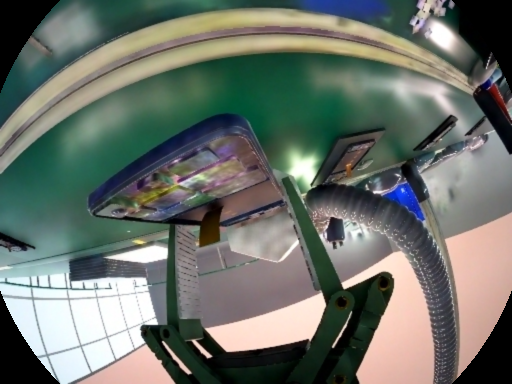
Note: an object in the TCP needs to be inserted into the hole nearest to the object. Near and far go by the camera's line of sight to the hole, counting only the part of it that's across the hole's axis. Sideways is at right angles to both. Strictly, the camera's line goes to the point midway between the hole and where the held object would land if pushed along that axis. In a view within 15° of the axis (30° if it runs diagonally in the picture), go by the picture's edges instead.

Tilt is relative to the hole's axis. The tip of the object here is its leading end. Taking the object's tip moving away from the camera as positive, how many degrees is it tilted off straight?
8°
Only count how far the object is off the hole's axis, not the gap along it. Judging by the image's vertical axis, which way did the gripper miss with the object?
Down
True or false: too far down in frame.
True
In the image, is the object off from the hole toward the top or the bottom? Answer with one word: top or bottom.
bottom
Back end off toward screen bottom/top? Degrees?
Toward screen bottom, 2°
